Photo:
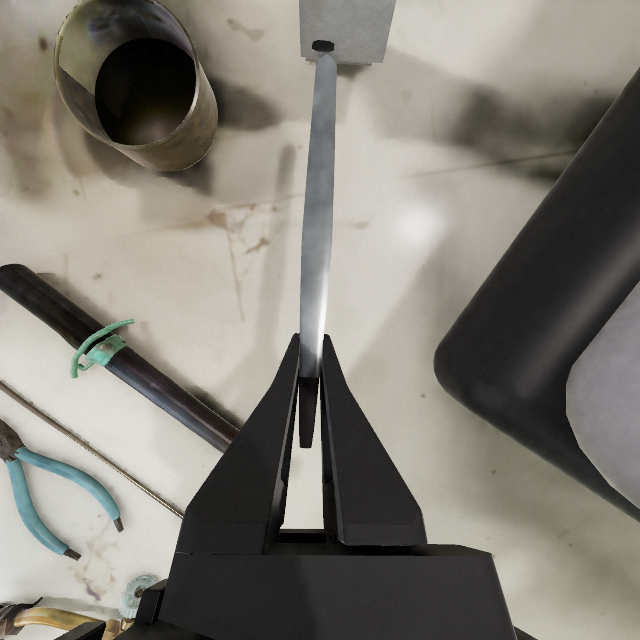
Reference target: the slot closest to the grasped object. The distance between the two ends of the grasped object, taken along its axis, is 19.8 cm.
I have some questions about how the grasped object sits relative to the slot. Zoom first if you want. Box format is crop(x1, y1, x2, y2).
crop(250, 0, 390, 140)
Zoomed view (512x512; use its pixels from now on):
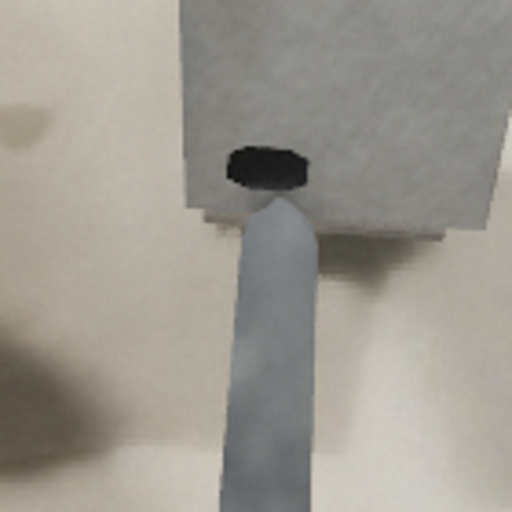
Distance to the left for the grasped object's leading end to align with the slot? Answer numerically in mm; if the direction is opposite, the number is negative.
2.4
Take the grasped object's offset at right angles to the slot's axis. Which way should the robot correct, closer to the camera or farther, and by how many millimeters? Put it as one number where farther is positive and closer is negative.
+2.5 mm
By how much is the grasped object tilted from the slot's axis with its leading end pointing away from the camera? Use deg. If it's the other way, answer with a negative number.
-12
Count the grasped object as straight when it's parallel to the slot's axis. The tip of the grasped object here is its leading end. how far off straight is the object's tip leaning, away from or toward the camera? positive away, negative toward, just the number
-12°
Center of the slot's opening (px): (267, 169)
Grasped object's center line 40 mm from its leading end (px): (267, 464)
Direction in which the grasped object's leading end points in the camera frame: [0.05, -0.99, 0.09]
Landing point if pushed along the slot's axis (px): (284, 148)
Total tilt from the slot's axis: 12°
